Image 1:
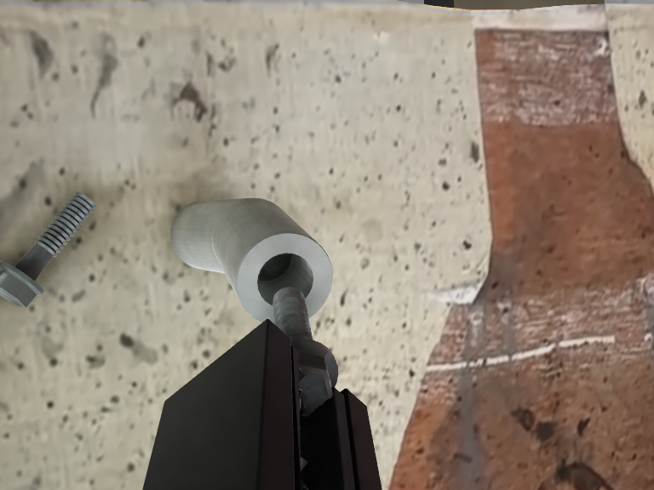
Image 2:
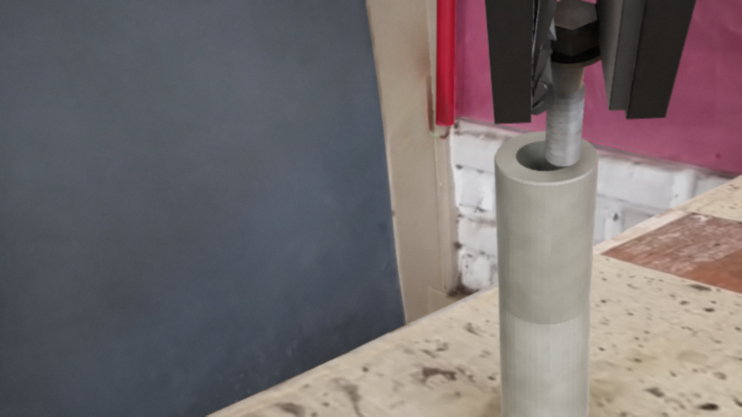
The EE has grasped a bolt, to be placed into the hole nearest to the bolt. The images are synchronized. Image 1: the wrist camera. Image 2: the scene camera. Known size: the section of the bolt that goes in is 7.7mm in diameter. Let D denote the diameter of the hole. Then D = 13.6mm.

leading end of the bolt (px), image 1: (288, 301)
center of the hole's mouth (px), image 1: (285, 280)
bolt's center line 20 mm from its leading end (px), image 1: (295, 345)
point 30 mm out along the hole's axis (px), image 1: (319, 324)
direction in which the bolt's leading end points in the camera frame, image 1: [-0.12, -0.40, 0.91]
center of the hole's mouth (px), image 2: (545, 155)
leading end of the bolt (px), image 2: (562, 154)
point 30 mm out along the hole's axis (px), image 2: (547, 32)
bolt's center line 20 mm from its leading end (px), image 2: (566, 84)
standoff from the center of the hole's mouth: 1.9 mm
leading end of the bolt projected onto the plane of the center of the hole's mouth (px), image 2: (562, 161)
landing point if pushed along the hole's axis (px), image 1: (287, 299)

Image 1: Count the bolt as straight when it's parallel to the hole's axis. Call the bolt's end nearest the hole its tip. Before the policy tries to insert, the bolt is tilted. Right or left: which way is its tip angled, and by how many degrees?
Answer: Right, 9.2 degrees

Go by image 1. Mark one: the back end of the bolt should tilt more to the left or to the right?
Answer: right

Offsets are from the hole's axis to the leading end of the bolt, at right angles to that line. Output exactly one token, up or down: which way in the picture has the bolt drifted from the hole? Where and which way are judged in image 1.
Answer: down

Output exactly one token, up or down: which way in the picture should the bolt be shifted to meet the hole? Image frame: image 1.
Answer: up

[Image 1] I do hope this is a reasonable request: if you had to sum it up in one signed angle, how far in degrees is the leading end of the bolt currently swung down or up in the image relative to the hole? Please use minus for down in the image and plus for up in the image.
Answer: +8.9°
